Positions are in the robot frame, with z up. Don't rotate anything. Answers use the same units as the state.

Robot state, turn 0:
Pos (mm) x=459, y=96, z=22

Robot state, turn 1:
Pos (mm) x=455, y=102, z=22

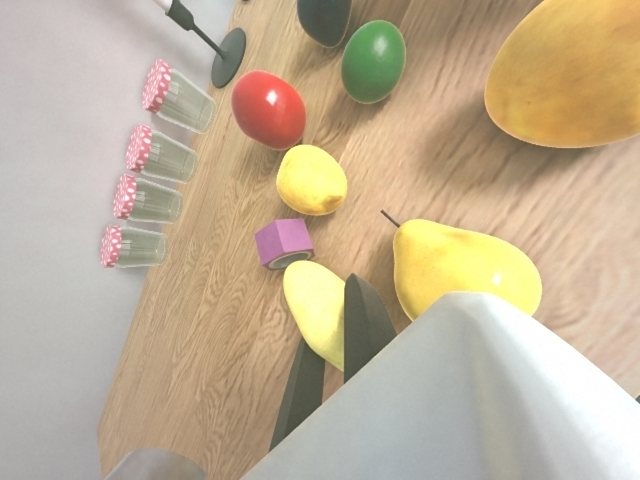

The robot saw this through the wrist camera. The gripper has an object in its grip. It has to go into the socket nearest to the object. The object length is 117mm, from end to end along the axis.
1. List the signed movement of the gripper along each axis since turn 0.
x=-4, y=6, z=0
